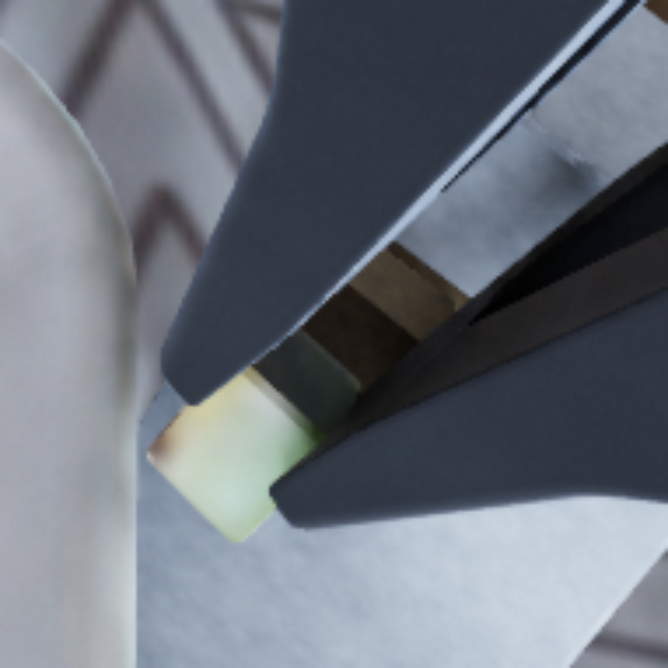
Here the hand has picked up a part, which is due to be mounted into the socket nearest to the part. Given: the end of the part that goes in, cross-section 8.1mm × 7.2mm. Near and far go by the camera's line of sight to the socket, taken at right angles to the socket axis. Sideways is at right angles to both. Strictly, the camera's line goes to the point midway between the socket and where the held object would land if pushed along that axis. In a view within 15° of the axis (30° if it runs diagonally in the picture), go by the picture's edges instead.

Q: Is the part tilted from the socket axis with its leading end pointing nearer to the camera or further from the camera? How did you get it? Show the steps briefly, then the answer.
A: If it were straight, the part would be seen about 41° from end-on
It's seen about 18° from end-on
Its back end leans 41 - 18 = 23° nearer to the camera, so its leading end points further from the camera
=> further

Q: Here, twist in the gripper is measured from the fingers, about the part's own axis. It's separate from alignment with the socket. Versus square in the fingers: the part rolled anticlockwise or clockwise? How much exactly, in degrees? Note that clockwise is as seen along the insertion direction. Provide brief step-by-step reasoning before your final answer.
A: Across its leading end, its midline runs from (239, 359) to (320, 434)
Square in the fingers, that would run from (244, 355) to (316, 439)
So it's rolled about 7° anticlockwise
=> anticlockwise, 7 deg

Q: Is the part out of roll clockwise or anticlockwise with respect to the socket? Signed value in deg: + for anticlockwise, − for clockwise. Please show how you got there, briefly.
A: Across its leading end, its midline runs from (239, 359) to (320, 434)
Matched to the socket, that would run from (235, 365) to (325, 429)
So it's rolled about 8° clockwise
=> -8

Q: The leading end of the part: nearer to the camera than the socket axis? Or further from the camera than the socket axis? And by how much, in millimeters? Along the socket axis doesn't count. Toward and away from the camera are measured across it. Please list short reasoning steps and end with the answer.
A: Leading end at (280, 397), socket at (362, 314)
Gap along the axis ≈ 13.8 mm
Pushed straight in, it lands at (387, 287)
Its miss has a component of 36.9 px nearer to the camera
Scale that way ≈ 13.16 px/mm
Offset = 36.9 / 13.16 = 2.8 mm
=> nearer, 2.8 mm

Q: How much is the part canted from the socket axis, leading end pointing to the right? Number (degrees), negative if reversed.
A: -2
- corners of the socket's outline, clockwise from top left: (338, 210), (458, 304), (384, 414), (269, 324)
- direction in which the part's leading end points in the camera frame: [0.25, -0.42, 0.87]
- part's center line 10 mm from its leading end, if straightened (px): (196, 483)
